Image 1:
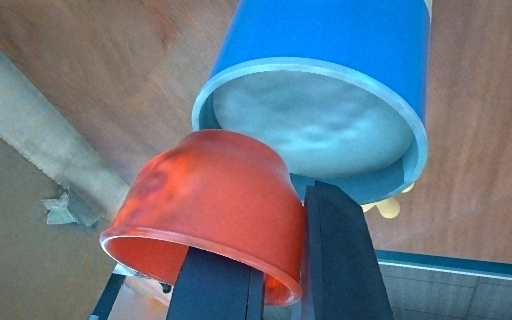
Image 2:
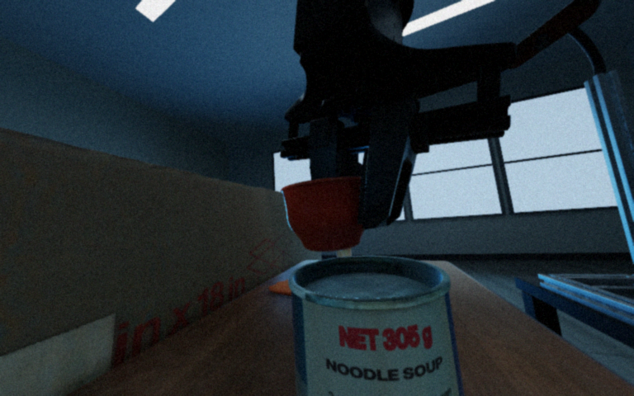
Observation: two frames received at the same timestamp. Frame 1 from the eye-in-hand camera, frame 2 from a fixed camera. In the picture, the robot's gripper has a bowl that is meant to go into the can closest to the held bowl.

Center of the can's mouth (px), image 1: [303, 150]
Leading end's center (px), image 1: [235, 156]

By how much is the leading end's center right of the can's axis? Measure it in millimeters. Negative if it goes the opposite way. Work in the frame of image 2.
-12.8

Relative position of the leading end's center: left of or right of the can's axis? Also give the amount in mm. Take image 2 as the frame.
Left, 12.8 mm
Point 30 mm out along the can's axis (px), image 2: [354, 202]
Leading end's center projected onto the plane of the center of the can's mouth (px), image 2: [333, 264]
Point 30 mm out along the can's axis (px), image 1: [279, 251]
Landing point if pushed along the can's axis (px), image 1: [244, 129]
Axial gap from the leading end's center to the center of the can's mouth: 9.1 mm
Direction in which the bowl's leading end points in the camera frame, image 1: [0.24, -0.85, 0.47]

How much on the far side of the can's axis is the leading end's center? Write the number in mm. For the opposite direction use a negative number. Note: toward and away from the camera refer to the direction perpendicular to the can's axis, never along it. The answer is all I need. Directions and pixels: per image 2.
+11.4
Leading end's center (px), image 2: [332, 246]
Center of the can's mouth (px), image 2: [361, 269]
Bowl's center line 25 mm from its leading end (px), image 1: [207, 246]
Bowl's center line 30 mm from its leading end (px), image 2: [326, 189]

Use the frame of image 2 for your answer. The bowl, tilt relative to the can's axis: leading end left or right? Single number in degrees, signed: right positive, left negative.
+1

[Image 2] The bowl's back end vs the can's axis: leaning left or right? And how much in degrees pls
Left, 1°
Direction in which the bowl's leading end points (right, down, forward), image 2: [0.10, 0.99, -0.08]

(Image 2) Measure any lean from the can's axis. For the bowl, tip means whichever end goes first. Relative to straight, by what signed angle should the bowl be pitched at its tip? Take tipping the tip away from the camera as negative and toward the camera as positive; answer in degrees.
+3°

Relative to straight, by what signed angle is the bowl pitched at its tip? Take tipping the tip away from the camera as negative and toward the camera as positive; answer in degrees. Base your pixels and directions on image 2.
-3°
